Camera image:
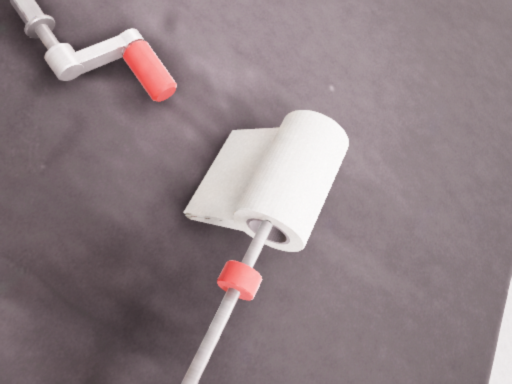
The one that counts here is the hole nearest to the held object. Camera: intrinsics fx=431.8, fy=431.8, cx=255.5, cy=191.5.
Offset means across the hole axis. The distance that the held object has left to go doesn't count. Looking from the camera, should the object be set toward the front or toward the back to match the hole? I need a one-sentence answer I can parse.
It should be set toward the back.

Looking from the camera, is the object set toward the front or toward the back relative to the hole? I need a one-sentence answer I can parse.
It is set toward the front.

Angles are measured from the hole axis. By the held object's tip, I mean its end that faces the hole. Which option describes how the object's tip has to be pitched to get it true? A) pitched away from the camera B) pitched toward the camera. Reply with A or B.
B

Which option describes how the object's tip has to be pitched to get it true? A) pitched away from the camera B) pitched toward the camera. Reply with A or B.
B
